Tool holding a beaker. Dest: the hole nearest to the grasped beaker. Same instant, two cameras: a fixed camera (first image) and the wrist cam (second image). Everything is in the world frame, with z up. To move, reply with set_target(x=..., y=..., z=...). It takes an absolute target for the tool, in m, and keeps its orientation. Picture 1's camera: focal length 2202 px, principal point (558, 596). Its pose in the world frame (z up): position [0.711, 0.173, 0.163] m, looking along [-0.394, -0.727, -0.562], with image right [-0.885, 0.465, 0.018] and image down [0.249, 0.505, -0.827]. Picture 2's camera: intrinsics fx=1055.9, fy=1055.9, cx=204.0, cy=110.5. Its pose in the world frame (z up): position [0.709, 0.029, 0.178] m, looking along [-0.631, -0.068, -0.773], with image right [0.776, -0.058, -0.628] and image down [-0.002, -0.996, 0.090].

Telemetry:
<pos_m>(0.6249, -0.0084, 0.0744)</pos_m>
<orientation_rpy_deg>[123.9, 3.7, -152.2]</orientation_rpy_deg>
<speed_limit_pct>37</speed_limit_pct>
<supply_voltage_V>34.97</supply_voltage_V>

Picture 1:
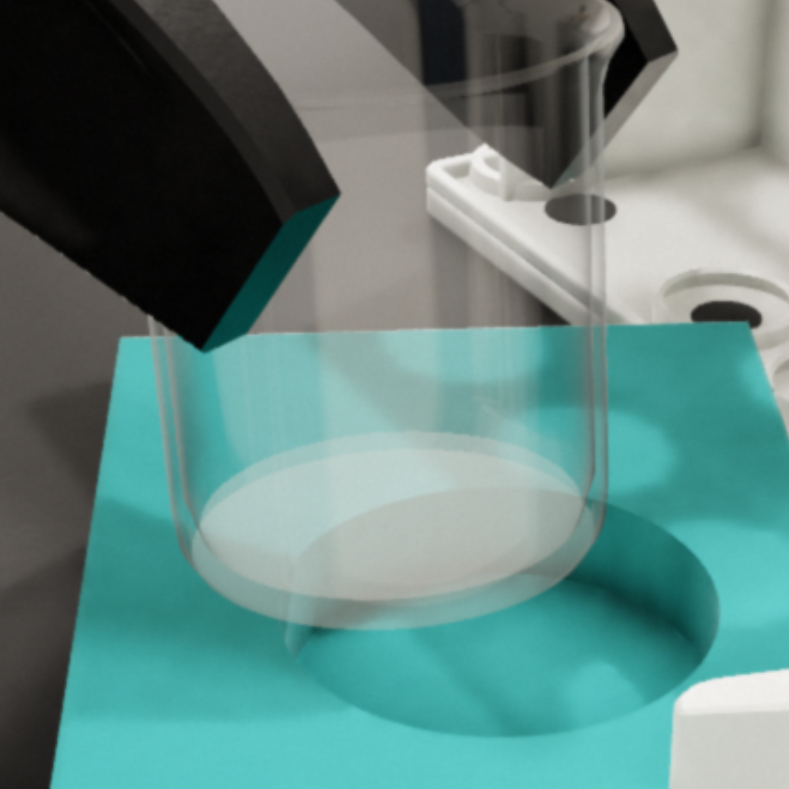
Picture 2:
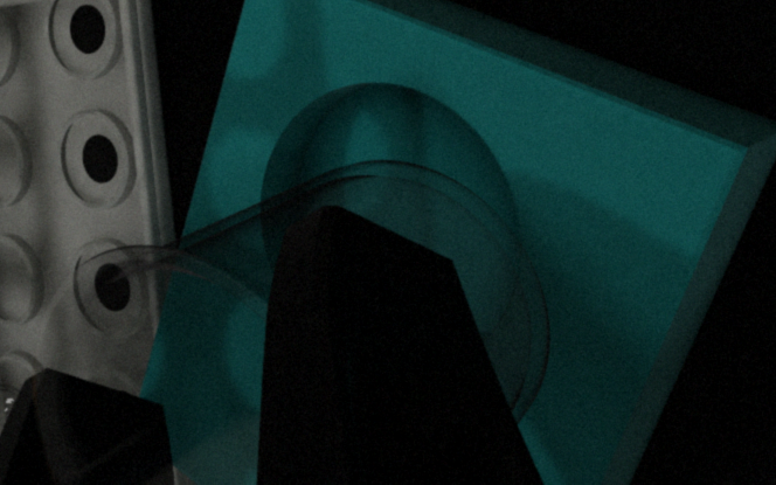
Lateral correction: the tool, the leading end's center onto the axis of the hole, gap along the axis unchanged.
set_target(x=0.6170, y=0.0015, z=0.0744)
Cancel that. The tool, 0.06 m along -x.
set_target(x=0.5649, y=-0.0084, z=0.0744)
